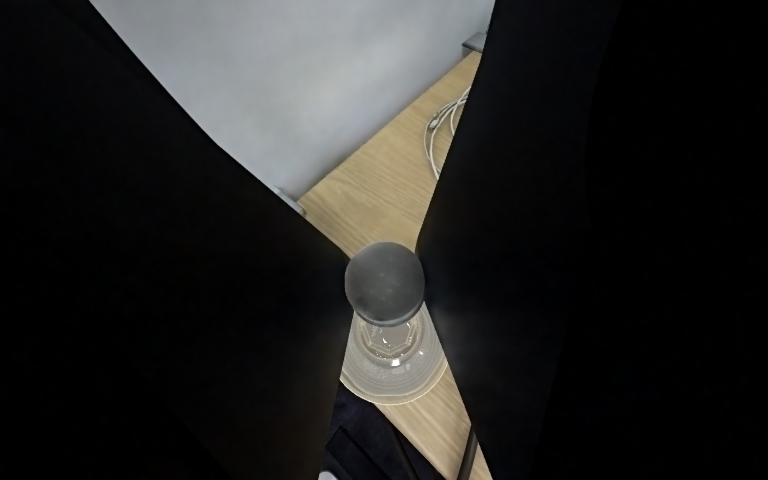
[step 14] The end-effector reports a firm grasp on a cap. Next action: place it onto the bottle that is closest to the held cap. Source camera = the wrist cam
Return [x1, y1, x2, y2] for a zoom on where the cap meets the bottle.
[280, 170, 480, 370]
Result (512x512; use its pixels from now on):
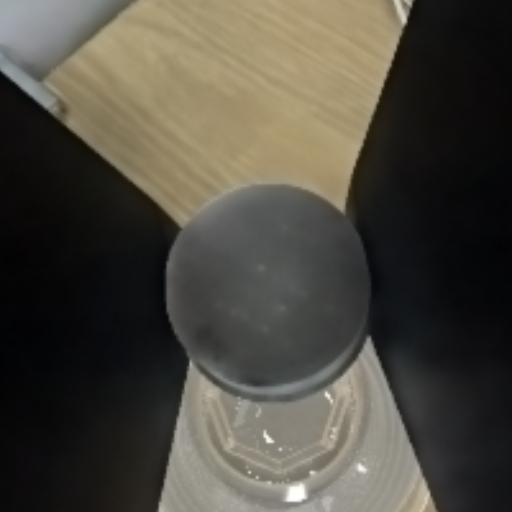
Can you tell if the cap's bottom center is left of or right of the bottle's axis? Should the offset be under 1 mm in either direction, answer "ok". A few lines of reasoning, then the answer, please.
Bottom at (273, 297), bottle at (277, 390)
Gap along the axis ≈ 6.5 mm
Pushed straight on, it lands at (273, 306)
Its miss has a component of 3.7 px left
Scale that way ≈ 6.64 px/mm
Offset = 3.7 / 6.64 = 0.6 mm
Answer: ok
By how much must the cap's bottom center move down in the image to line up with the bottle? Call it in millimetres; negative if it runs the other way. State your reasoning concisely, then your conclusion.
Bottom at (273, 297), bottle at (277, 390)
Gap along the axis ≈ 6.5 mm
Pushed straight on, it lands at (273, 306)
Its miss has a component of 83.6 px up in the image
Scale that way ≈ 6.84 px/mm
Offset = 83.6 / 6.84 = 12.2 mm
Answer: 12.2
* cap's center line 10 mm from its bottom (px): (266, 279)
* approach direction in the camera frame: [0.02, 0.41, 0.91]
